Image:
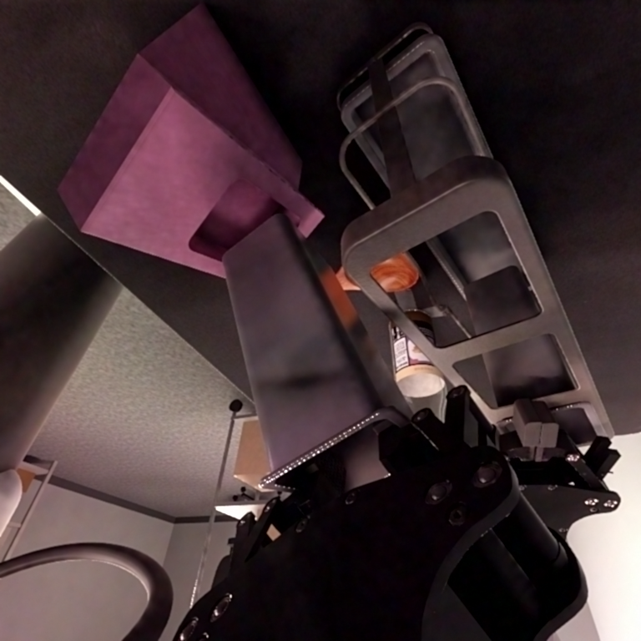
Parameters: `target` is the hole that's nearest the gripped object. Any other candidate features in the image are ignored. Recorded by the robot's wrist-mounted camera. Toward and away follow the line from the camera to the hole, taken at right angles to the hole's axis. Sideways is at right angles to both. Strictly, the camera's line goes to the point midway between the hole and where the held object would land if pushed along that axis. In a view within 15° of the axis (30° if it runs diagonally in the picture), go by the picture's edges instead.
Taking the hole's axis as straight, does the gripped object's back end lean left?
Yes
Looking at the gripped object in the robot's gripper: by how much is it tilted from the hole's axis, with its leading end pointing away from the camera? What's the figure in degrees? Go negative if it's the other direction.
+17
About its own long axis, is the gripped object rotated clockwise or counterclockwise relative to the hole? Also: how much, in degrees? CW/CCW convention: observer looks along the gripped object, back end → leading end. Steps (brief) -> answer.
Across its leading end, its midline runs from [251, 286] to [310, 243]
Matched to the hole, that would run from [255, 289] to [307, 239]
So it's rolled about 9° clockwise
So: Clockwise, 9 degrees
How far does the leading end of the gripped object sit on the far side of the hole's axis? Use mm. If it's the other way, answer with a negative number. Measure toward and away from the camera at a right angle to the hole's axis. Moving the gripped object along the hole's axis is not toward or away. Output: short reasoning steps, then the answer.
Leading end at [280, 265], hole at [249, 232]
Gap along the axis ≈ 16.5 mm
Pushed straight in, it lands at [265, 248]
Its miss has a component of 21.6 px away from the camera
Scale that way ≈ 1.16 px/mm
Offset = 21.6 / 1.16 = 18.6 mm
So: +18.6
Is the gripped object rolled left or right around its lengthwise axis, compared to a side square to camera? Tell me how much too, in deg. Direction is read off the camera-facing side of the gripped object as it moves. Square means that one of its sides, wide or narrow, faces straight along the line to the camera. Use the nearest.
Left, 19 degrees
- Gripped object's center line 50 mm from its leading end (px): [306, 328]
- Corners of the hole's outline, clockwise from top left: [238, 173], [303, 220], [258, 275], [183, 247]
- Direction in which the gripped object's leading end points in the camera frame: [-0.32, -0.71, 0.63]
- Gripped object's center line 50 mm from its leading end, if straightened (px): [334, 325]
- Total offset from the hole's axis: 18.5 mm
